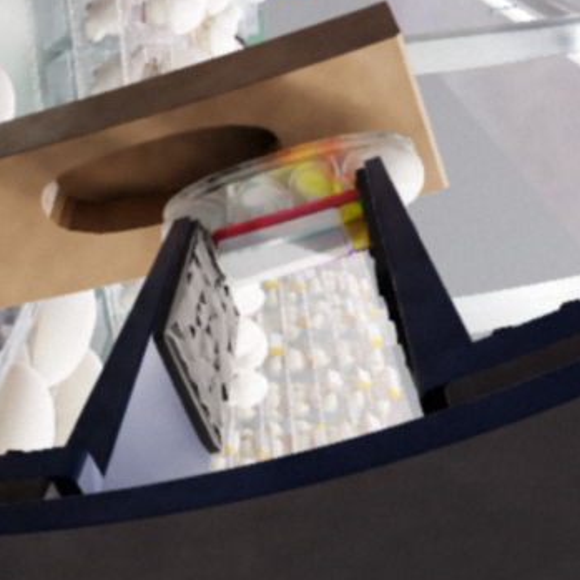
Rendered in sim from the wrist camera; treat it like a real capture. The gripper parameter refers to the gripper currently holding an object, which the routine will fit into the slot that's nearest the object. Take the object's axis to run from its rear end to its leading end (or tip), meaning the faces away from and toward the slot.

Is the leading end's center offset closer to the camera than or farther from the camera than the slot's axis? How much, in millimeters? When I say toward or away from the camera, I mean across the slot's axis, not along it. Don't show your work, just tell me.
Closer, 7.0 mm
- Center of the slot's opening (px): (159, 182)
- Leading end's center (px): (289, 188)
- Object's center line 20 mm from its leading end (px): (295, 245)
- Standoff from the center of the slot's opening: 11.8 mm
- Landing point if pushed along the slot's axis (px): (285, 160)
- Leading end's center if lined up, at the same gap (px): (156, 210)
